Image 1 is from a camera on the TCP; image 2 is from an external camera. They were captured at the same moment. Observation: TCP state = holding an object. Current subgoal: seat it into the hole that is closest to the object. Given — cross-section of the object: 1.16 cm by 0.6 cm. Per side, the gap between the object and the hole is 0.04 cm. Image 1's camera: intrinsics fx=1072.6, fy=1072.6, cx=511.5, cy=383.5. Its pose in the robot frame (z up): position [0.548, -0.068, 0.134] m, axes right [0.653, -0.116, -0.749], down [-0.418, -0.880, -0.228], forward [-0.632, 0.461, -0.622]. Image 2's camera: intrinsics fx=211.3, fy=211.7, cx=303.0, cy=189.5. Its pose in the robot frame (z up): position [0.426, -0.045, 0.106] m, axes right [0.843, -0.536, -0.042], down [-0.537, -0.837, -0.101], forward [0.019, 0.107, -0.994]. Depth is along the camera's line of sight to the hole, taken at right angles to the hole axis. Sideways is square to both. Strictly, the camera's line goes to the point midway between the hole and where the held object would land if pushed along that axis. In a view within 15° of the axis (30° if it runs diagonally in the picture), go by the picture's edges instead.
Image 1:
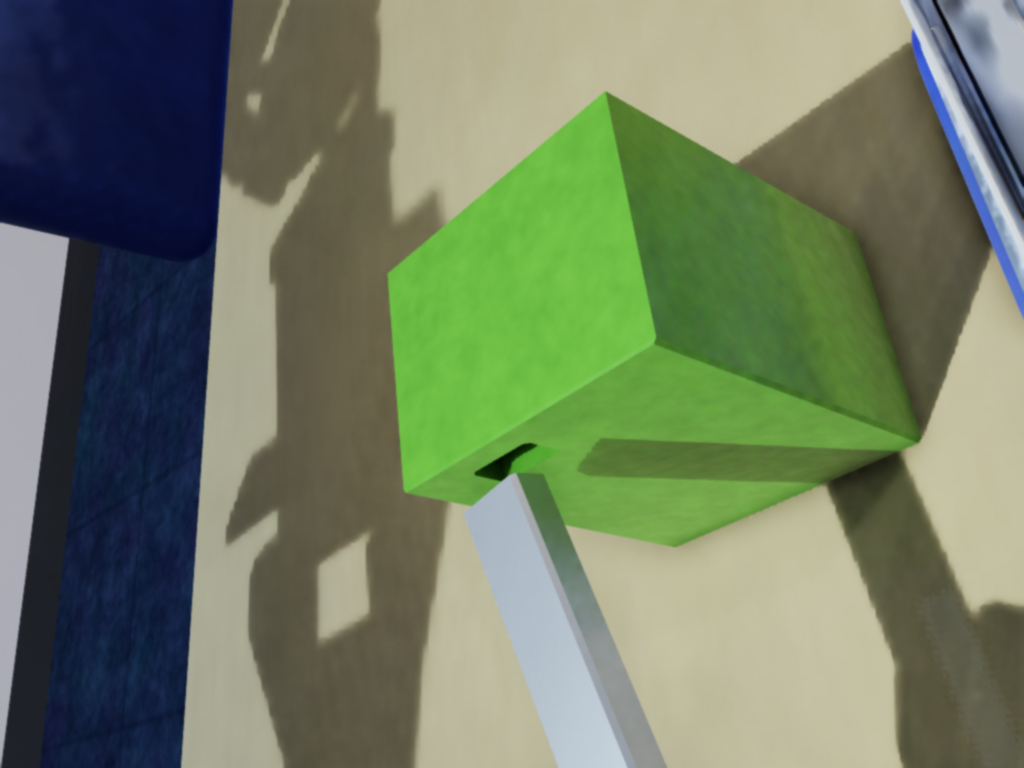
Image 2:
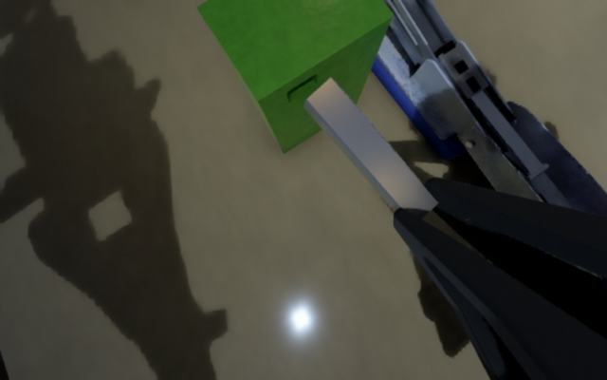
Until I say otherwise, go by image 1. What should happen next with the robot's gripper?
Tilt the object's back end 14 degrees to the left, pivoting on its leading end. Move the object 3 mm to the right and 5 mm away from the viewer. Then guide it straight in.
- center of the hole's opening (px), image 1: [515, 462]
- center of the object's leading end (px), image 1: [501, 495]
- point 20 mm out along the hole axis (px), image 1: [533, 598]
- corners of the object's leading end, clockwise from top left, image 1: [460, 516], [512, 472], [543, 473], [491, 516]
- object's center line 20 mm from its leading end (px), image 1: [555, 630]
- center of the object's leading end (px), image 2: [317, 92]
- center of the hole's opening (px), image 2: [302, 88]
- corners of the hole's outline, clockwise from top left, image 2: [286, 92], [317, 72], [317, 84], [288, 102]
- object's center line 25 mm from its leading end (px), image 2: [367, 150]
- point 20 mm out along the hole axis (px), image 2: [334, 134]
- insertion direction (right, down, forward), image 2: [-0.54, -0.84, 0.11]
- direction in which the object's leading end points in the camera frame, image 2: [-0.67, -0.74, -0.07]
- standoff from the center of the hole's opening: 7 mm
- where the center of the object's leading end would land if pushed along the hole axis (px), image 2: [306, 76]
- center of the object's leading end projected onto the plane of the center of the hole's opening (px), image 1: [496, 451]
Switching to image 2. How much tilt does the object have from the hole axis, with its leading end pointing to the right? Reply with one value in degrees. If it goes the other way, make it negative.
-6
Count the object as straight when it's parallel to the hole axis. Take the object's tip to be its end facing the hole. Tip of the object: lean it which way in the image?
Right
